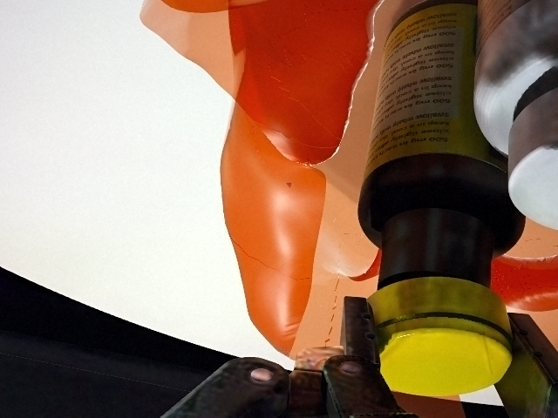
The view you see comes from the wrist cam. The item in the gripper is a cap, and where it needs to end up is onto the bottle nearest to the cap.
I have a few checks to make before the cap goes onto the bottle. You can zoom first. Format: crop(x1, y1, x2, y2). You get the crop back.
crop(250, 178, 490, 418)
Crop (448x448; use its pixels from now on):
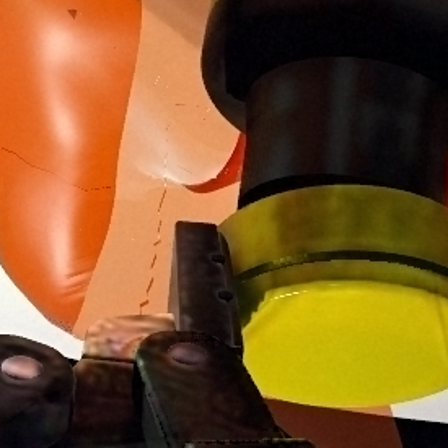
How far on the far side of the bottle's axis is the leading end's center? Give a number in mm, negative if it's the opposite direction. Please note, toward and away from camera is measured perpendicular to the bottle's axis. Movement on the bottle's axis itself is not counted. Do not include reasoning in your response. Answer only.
-0.2
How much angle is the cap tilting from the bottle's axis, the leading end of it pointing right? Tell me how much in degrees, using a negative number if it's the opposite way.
-8
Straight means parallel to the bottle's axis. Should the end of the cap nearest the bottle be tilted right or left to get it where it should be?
right
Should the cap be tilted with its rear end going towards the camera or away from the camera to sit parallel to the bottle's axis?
Away
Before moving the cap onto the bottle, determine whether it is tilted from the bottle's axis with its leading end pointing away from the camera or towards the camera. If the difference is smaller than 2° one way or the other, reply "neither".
Away
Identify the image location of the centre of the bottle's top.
(340, 223)
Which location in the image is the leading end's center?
(338, 259)
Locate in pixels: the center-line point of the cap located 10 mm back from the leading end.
(343, 320)
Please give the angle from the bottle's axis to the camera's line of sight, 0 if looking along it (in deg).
64
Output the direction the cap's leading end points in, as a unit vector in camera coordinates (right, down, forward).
[0.09, -0.76, 0.65]
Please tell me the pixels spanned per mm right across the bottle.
6.8
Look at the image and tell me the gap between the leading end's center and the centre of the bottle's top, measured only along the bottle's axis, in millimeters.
6.1
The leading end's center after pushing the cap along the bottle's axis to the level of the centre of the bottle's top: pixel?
(341, 223)
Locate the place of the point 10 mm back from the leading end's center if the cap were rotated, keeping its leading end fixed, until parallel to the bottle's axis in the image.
(333, 323)
